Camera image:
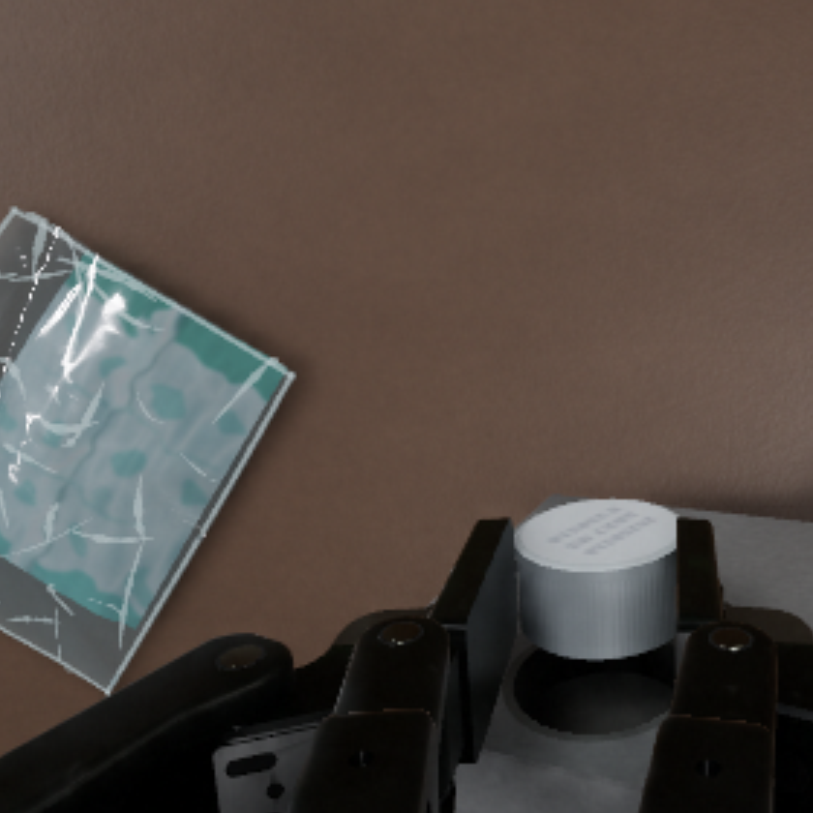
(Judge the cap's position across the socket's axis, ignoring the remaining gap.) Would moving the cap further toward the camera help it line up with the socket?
Yes
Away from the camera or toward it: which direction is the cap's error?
Away from the camera.
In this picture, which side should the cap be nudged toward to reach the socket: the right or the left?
It should be nudged toward the left.
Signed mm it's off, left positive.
-1.6 mm
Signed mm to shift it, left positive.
1.6 mm
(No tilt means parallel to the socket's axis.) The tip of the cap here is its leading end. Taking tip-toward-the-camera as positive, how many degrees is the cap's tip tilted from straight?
2 degrees
